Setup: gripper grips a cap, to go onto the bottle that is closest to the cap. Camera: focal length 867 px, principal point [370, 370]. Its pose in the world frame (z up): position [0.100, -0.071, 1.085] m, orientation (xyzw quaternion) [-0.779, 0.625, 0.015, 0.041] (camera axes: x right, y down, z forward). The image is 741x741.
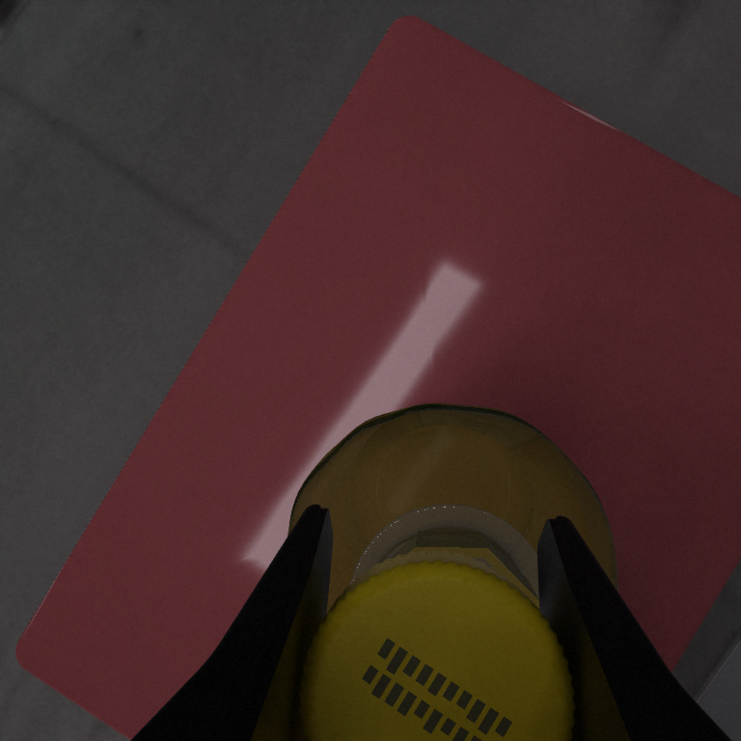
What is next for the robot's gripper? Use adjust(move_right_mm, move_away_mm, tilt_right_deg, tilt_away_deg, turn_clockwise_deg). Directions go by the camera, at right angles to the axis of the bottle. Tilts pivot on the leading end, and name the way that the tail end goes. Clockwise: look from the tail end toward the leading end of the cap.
adjust(2.7, -3.1, -2, 6, 0)
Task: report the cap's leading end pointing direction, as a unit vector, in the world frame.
[-0.12, 0.00, -0.99]
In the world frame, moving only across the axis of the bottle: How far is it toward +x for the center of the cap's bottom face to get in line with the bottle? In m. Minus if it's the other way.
0.0037
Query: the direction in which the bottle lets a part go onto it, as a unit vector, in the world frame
[0.00, 0.00, -1.00]
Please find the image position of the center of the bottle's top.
[451, 635]
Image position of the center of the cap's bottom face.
[432, 671]
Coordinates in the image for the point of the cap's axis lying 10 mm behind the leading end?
[434, 686]
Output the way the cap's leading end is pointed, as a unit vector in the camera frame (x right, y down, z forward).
[0.05, 0.16, 0.99]
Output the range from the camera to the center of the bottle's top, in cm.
12.8 cm
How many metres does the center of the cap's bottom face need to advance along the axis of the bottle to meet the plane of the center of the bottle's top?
Unclear when looking along the axis: probably 0.0010 to 0.0150 m. A look from the side would settle it.
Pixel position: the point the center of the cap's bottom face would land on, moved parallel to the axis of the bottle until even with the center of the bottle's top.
[432, 657]
